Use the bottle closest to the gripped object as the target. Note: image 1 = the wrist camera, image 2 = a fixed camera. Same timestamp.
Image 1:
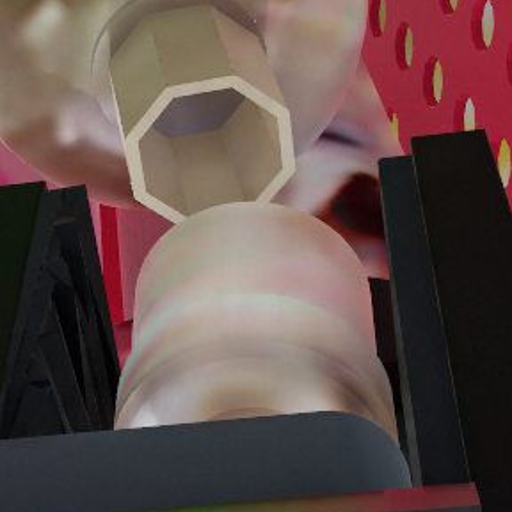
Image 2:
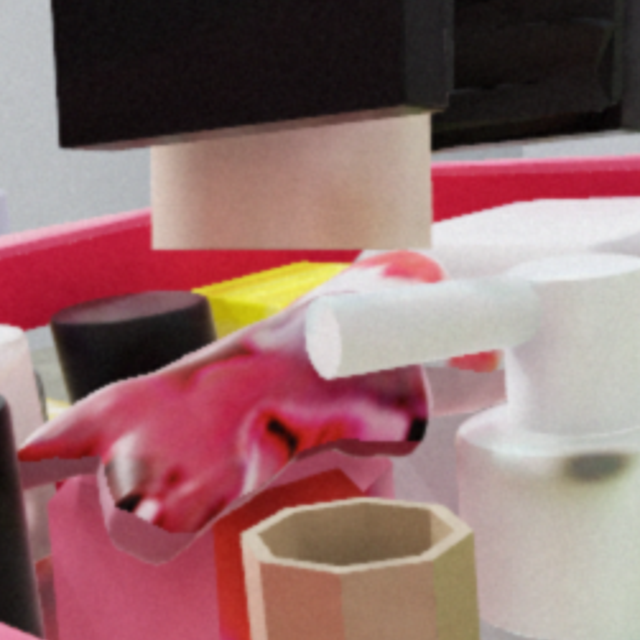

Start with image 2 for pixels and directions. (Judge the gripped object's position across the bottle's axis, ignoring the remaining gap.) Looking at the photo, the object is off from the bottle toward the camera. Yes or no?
No
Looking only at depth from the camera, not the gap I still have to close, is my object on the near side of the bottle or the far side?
It's on the far side.
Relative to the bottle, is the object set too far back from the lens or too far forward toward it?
Too far back from the lens, 2.0 mm.
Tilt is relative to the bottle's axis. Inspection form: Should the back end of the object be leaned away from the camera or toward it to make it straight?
The back end should be leaned 9° toward the camera.
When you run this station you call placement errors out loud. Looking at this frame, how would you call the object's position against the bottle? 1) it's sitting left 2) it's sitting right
1
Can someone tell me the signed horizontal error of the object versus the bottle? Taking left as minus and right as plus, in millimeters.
-3.2 mm
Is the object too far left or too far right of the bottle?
left
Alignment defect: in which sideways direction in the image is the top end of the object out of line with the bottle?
Right
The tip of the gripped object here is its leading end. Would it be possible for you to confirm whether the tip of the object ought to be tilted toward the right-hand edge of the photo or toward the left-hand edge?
It ought to be tilted toward the right-hand edge.
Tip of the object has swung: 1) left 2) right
1
